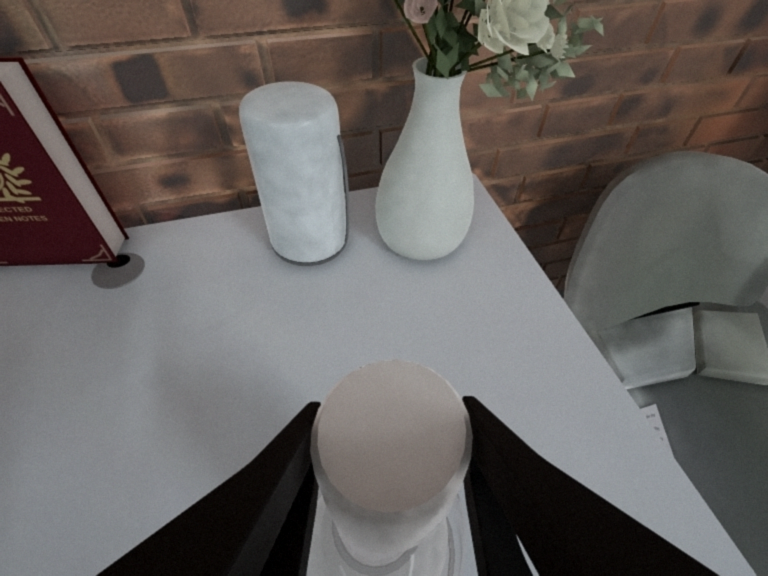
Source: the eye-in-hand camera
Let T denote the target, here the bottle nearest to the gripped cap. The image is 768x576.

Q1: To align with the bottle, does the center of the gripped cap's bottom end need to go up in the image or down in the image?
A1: Up
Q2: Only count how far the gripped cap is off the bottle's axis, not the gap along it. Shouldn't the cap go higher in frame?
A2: Yes
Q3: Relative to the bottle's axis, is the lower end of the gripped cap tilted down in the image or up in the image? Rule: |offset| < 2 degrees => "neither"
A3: neither
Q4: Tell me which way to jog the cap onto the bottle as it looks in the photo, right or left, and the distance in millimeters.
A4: Left, 3 millimeters
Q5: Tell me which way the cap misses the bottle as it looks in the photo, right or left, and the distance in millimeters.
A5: Right, 3 millimeters
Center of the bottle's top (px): [378, 500]
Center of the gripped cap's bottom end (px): [390, 471]
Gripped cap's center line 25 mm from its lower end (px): [391, 436]
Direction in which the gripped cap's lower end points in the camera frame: [0.00, 0.65, 0.76]
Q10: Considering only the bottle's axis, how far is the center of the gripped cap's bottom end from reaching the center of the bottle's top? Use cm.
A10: Can't tell exactly from nearly end-on: probably 4.2 to 5.9 cm. A side view would help.
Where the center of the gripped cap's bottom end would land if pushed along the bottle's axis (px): [386, 512]
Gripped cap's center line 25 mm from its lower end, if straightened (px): [393, 436]
